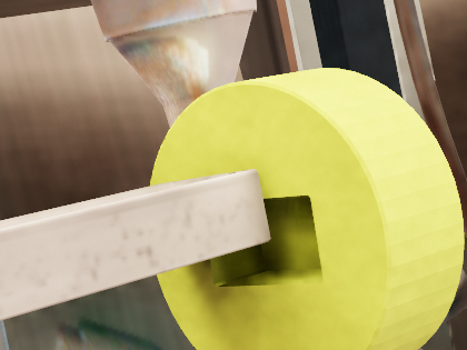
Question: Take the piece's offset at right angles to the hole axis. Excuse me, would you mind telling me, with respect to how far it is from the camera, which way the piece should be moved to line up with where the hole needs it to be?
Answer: Nearer the camera

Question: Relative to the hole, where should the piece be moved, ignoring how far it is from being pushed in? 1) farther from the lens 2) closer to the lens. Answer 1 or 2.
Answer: 2

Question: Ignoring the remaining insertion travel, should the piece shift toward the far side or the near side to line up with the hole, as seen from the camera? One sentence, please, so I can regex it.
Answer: It should shift toward the near side.

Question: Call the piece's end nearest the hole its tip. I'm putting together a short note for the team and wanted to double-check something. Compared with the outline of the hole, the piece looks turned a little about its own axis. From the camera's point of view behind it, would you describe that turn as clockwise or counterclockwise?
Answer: Counterclockwise

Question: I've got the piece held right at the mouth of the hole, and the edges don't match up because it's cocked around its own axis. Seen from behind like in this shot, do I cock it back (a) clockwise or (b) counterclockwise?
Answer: a

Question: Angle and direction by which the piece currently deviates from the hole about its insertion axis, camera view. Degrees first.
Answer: 2.5° counterclockwise

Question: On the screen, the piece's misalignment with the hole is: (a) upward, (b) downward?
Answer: (a) upward

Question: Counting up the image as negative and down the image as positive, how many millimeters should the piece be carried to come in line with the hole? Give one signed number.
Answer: +9 mm
